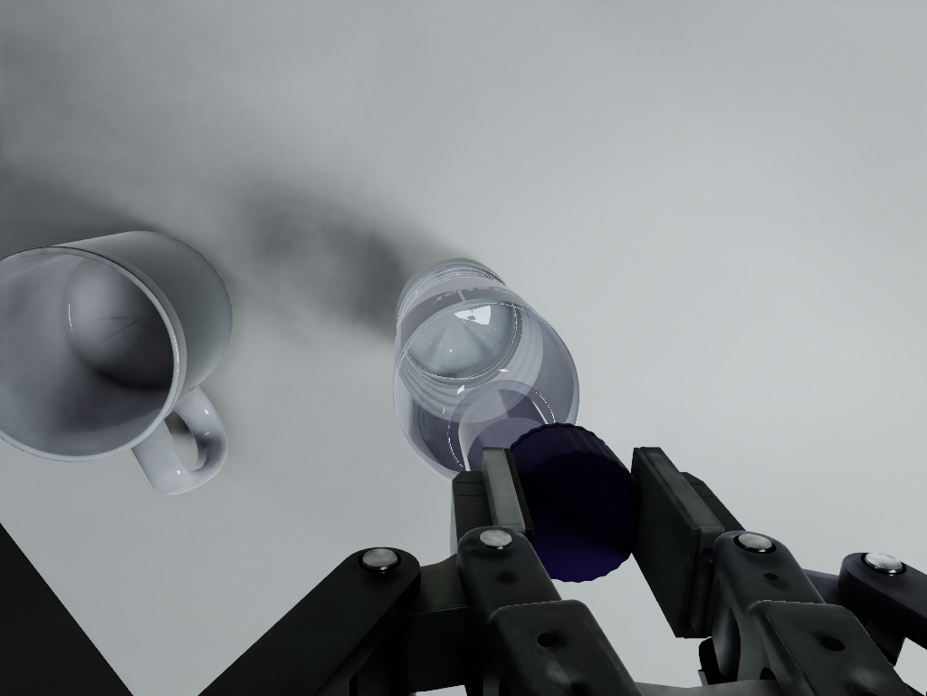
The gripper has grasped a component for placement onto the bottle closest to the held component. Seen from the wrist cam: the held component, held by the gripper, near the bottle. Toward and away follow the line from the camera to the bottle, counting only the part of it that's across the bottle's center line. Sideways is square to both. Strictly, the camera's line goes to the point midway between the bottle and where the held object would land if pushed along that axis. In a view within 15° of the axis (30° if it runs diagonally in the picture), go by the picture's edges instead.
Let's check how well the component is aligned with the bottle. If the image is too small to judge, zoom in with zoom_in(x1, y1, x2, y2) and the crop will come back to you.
zoom_in(410, 300, 700, 590)
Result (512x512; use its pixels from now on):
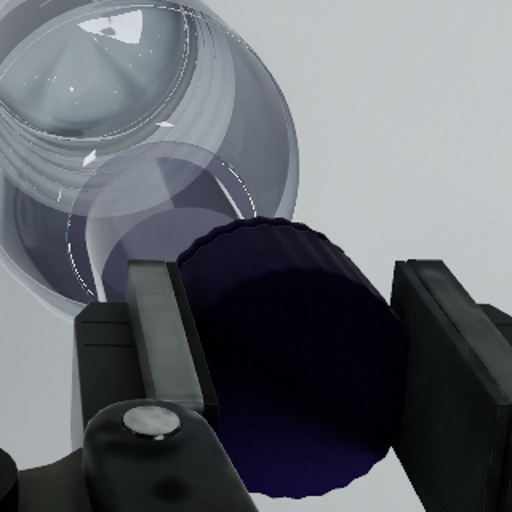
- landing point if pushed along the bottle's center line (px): [220, 245]
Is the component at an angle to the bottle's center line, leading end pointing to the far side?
yes
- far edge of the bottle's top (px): [202, 318]
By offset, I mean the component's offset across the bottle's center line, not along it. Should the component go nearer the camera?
Yes
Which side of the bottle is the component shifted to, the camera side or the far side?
The far side, 5.4 mm.
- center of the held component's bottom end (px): [259, 319]
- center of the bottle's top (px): [163, 236]
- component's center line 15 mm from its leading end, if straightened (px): [283, 365]
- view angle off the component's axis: 21°
